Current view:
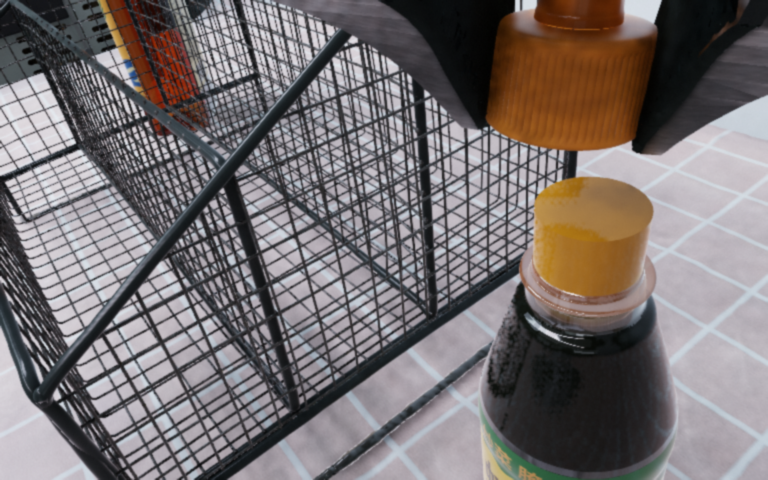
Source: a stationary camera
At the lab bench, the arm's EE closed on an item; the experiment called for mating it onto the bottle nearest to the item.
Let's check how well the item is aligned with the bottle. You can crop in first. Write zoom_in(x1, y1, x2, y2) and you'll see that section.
zoom_in(360, 0, 740, 380)
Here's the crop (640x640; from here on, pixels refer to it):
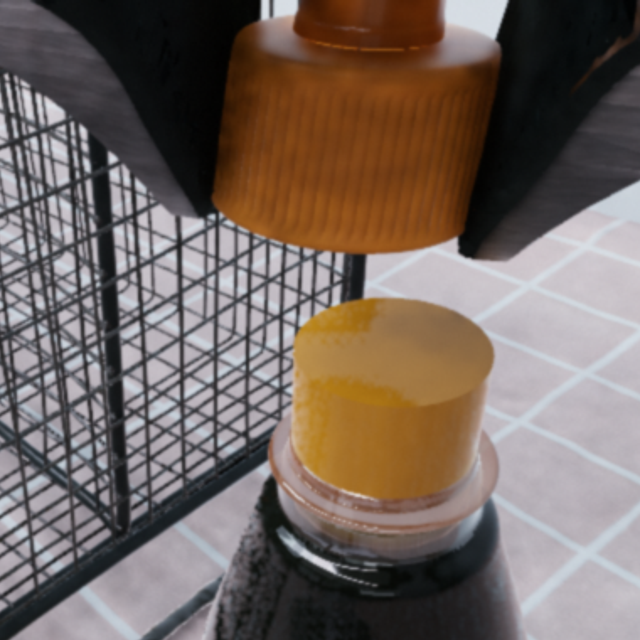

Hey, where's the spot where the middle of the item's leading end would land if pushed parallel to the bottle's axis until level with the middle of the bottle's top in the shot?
(331, 337)

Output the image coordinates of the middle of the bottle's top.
(390, 348)

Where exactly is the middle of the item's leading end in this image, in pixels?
(338, 202)

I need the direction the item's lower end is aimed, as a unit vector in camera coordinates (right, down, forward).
[0.01, 0.84, 0.54]

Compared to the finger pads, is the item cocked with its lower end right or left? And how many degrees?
Right, 1 degree

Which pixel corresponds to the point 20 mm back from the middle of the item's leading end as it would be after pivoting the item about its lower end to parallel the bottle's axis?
(346, 41)

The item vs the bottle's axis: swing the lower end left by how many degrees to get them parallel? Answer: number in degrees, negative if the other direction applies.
-6

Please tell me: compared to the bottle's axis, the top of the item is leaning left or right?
Right

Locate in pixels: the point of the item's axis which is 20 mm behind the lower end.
(365, 36)

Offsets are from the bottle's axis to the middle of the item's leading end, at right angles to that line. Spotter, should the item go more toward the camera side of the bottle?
Yes

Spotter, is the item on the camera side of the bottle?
No

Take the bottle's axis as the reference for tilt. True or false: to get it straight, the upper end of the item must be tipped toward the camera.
True
